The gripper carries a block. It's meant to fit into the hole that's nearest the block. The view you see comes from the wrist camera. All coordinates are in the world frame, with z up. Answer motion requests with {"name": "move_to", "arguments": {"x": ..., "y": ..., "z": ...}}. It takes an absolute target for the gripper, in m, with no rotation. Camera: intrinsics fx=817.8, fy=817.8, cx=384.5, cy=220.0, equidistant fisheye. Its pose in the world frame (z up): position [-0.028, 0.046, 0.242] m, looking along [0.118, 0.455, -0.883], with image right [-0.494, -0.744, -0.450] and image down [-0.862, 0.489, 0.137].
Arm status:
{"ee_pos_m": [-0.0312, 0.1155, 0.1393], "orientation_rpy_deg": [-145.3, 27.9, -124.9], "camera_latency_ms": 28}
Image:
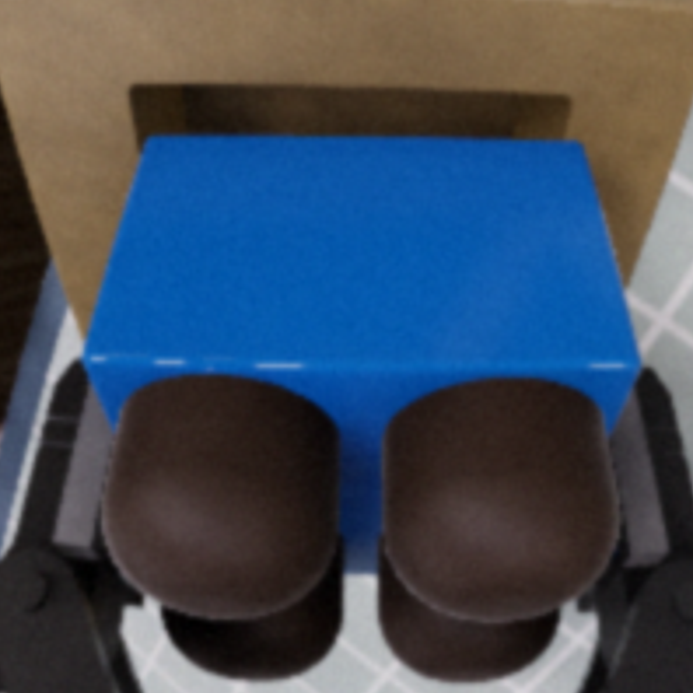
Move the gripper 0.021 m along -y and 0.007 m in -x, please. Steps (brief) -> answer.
Now at [-0.0312, 0.1155, 0.1393]
Move by [-0.0070, -0.0210, 0.0000]
x: -0.0312 - 0.0070 = -0.0382
y: 0.1155 - 0.0210 = 0.0945
z: 0.1393 + 0.0000 = 0.1393
Answer: {"name": "move_to", "arguments": {"x": -0.0382, "y": 0.0945, "z": 0.1393}}
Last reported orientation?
[-145.3, 27.9, -124.9]
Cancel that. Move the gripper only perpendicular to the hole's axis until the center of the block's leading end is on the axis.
{"name": "move_to", "arguments": {"x": -0.0277, "y": 0.1146, "z": 0.1427}}
